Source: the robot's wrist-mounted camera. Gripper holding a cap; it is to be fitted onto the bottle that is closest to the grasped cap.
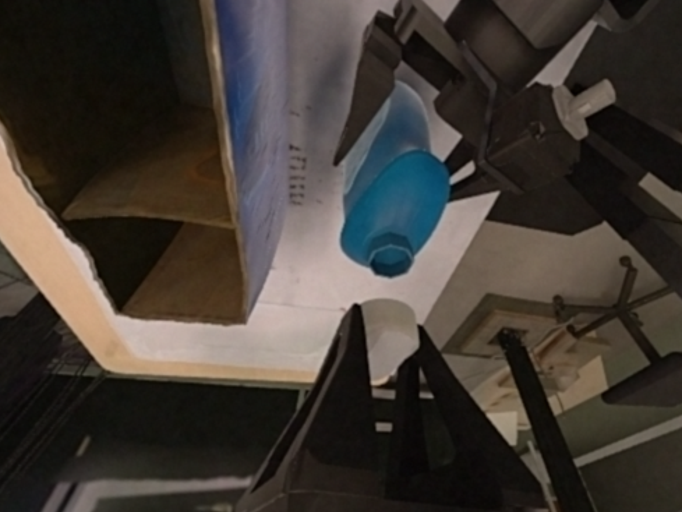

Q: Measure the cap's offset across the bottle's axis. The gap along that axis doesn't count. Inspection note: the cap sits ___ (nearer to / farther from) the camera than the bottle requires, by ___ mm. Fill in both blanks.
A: Farther from, 2.7 mm
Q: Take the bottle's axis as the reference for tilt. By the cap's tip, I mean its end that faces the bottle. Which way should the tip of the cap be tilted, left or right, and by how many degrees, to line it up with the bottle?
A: Left, 2.8 degrees
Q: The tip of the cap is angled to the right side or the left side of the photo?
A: It is angled to the right side.
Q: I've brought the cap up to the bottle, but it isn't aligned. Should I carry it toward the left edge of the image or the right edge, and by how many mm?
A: The right edge, 6.3 mm
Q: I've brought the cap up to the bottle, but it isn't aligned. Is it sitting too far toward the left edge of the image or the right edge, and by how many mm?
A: The left edge, 6.3 mm
